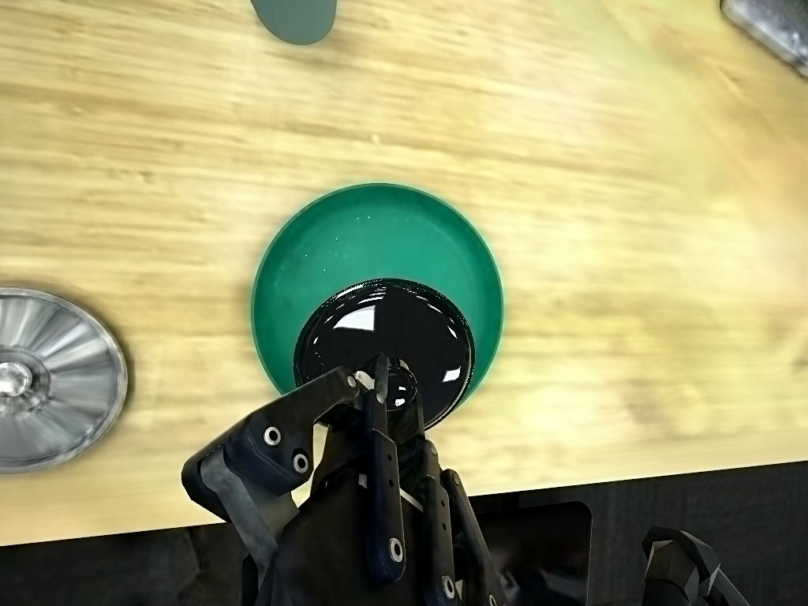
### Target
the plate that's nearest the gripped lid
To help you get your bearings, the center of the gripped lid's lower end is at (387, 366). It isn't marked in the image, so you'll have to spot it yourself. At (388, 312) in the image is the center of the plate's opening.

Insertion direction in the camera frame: [-0.20, -0.05, 0.98]

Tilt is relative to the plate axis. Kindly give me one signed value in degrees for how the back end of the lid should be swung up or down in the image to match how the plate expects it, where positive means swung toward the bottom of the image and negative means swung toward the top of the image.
-14°
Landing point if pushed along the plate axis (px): (384, 360)
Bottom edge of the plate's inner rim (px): (388, 434)

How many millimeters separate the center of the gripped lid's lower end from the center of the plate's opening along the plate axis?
Hard to tell when looking along the axis: roughly 2 to 24 mm. A look from the side would settle it.
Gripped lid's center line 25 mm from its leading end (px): (391, 387)

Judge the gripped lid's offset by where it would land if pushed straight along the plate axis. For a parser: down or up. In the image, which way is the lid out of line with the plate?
down

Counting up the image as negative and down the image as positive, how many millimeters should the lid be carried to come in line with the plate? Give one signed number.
-34.6 mm

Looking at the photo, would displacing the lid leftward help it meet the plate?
No
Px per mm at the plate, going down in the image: 1.4
